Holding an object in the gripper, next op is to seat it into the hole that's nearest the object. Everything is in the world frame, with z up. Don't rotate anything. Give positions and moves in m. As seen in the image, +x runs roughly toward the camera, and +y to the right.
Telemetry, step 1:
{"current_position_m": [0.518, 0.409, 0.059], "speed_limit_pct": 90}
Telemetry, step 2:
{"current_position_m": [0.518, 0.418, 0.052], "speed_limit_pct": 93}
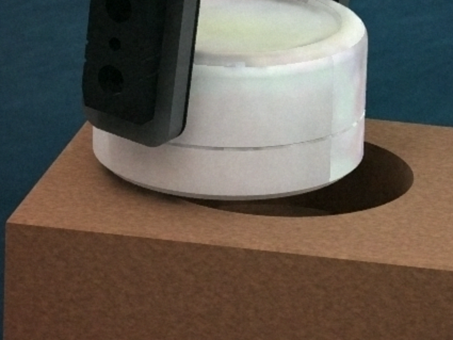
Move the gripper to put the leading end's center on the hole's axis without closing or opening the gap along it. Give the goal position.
[0.518, 0.429, 0.052]
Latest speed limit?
93%
